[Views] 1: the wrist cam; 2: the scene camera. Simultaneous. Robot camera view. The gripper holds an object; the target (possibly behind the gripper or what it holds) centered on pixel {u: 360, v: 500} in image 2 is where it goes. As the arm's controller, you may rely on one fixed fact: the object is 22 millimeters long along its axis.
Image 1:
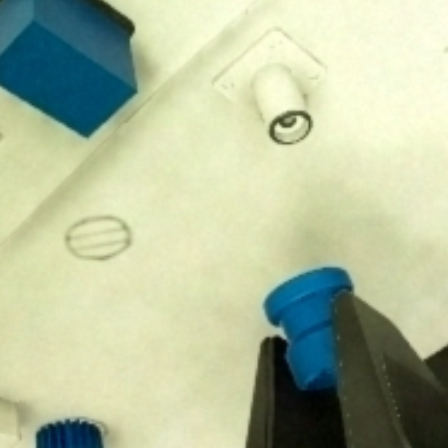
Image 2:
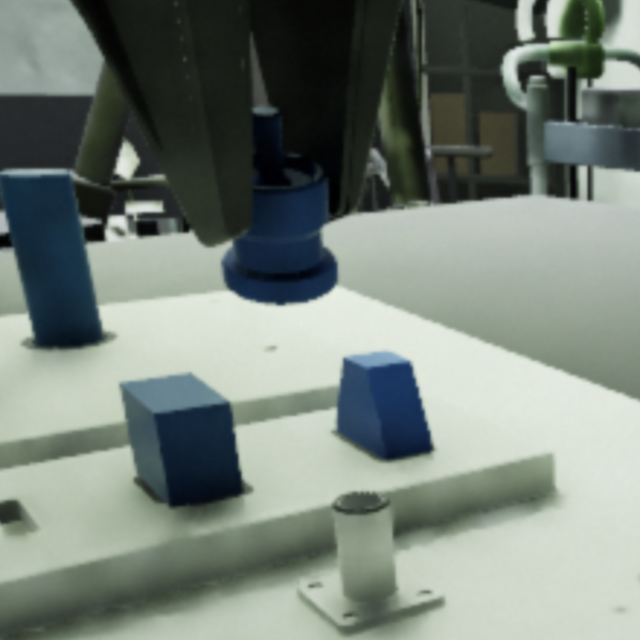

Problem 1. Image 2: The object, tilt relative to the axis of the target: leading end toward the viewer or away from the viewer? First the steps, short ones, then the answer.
If it were straight, the object would be seen about 79° from end-on
It's seen about 64° from end-on
Its back end leans 79 - 64 = 15° toward the viewer, so its leading end points away from the viewer
Answer: Away

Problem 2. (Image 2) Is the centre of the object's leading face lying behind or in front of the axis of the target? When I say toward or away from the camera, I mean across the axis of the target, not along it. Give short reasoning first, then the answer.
Image 2: leading end at [281, 281], target at [360, 500]
Image 1: leading end at [304, 288], target at [291, 129]
Let g be the gap along the axis, d the offset away from image 2's camera, and s the offset to the right in image 2
s ≈ -7.4 mm
In image 2 it looks 29.9 mm out along the axis: 0.93 g + 0.36 d + 0.01 s = 29.9
In image 1 it looks 24.1 mm out along the axis: 0.71 g - 0.71 d - 0.03 s = 24.1
Solving: g = 32.6 mm, d = -1.0 mm
Answer: In front
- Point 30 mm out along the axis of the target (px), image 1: [340, 253]
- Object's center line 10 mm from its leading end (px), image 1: [328, 344]
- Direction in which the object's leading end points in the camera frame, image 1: [-0.37, -0.81, 0.45]
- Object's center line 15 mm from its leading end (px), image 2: [270, 169]
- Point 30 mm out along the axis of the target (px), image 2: [340, 297]
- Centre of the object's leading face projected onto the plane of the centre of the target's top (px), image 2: [309, 507]
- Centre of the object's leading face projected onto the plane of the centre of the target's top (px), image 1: [256, 149]

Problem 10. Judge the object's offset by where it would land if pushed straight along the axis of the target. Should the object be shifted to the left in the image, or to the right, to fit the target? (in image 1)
It should be shifted to the right.

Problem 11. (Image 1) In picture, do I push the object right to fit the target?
Yes
